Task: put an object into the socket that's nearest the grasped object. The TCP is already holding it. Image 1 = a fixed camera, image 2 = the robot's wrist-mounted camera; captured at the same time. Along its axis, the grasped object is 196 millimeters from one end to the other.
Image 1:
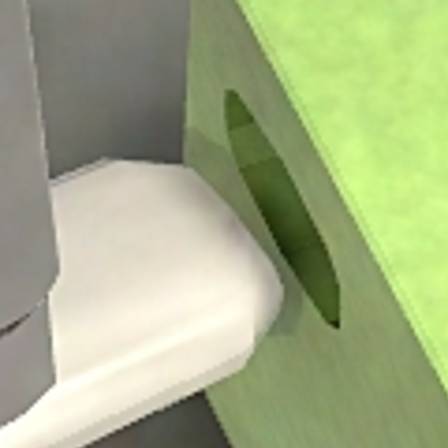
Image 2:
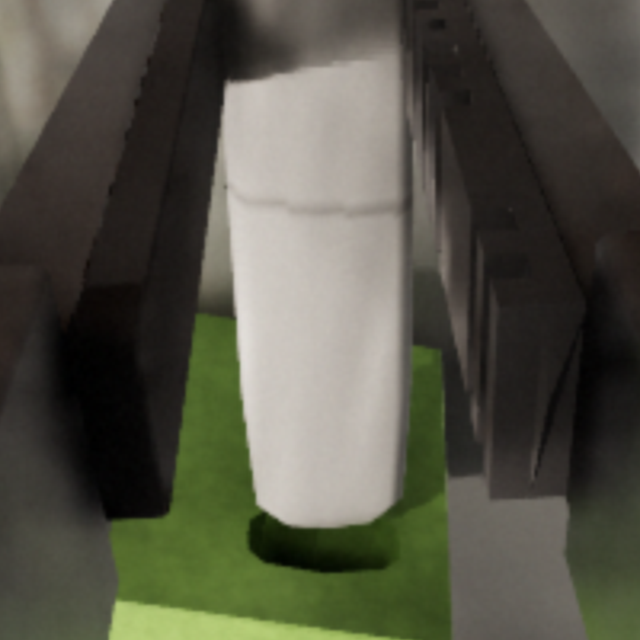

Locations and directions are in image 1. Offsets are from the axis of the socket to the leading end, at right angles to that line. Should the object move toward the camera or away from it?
toward

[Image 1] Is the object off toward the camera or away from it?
away

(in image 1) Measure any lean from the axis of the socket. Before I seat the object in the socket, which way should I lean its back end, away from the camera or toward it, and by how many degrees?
Away from the camera, by 9 degrees.

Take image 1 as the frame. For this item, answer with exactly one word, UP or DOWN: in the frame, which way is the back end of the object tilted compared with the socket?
DOWN

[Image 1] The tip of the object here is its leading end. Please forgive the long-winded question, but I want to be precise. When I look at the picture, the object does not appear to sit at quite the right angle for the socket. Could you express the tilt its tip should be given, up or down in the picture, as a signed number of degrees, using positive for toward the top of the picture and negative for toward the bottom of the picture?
-4°

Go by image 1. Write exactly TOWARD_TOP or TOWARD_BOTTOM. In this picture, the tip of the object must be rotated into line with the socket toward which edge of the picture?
TOWARD_BOTTOM

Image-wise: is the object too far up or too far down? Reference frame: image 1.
Too far down
